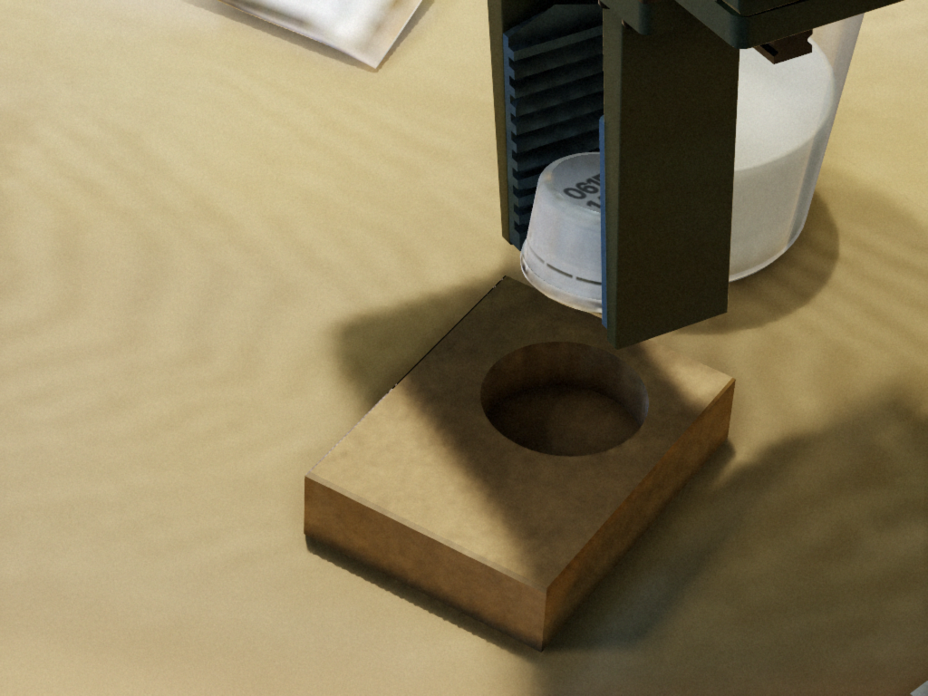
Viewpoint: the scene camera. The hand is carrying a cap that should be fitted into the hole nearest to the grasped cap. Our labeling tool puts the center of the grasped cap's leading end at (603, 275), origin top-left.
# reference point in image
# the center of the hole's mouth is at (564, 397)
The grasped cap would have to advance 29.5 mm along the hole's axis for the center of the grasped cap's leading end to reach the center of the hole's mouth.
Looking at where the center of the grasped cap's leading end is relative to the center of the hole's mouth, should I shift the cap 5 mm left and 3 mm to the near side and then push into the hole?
Not yet. Tilt the cap's upper end 3° left and 12° to the near side, pivoting on its bottom. Then make that move, and slide it straight in.
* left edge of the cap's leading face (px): (519, 264)
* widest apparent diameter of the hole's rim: 168 px
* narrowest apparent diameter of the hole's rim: 114 px
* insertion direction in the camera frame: [-0.04, 0.74, 0.67]
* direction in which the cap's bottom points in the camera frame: [-0.11, 0.86, 0.50]
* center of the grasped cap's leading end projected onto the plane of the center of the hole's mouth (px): (592, 389)
